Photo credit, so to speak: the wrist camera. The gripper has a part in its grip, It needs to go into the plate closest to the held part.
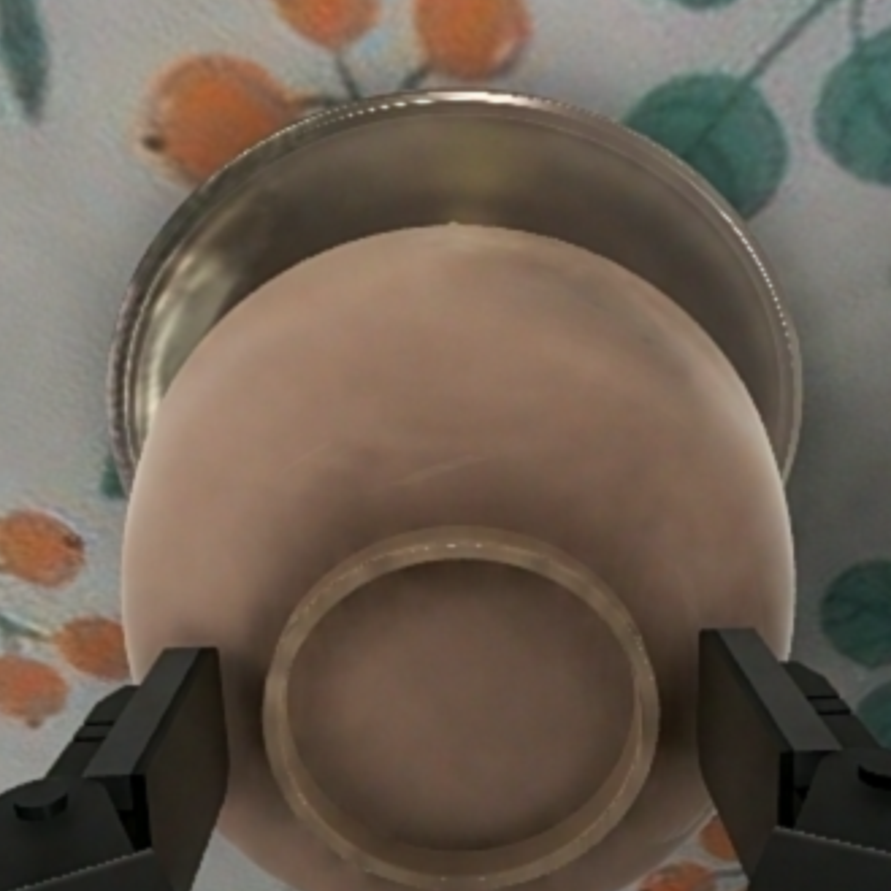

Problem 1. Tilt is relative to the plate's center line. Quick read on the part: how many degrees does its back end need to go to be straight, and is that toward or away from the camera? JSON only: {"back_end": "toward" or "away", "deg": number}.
{"back_end": "away", "deg": 13}

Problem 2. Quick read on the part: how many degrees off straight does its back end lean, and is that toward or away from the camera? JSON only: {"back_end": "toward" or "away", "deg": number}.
{"back_end": "toward", "deg": 13}

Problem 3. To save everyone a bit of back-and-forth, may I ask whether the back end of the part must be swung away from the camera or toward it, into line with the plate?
Away

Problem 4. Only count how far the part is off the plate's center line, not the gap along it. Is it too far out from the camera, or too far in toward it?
Too far out from the camera, 6.0 mm.

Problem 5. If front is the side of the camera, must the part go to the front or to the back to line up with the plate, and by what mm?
To the front, 6.0 mm.
